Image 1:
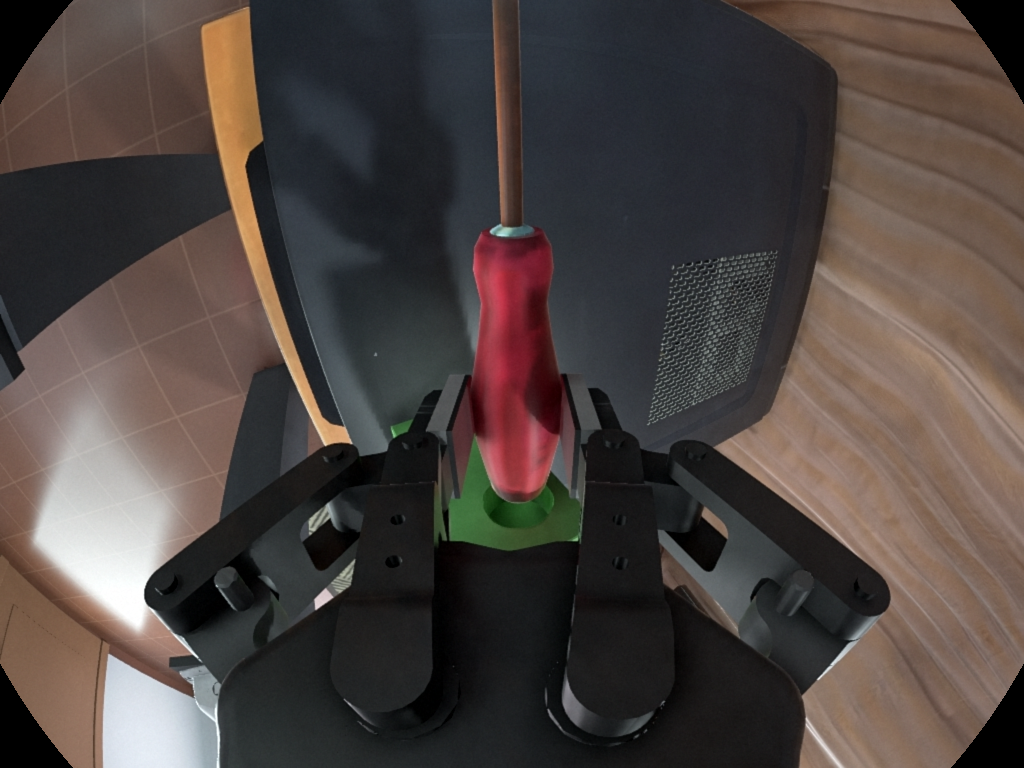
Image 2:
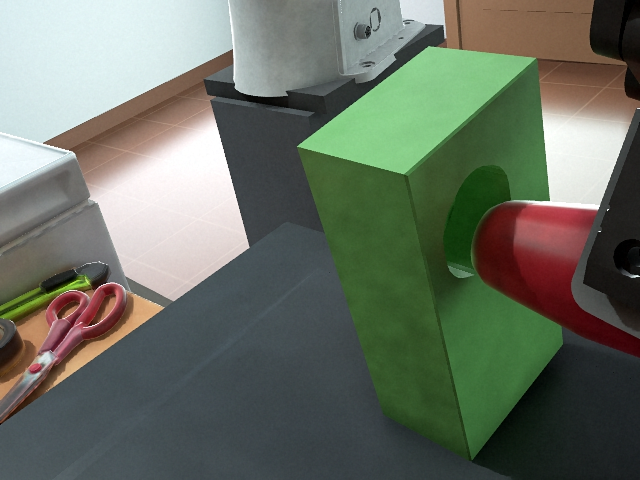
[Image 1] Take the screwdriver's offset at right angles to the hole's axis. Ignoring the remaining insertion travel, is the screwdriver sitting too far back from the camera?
Yes.
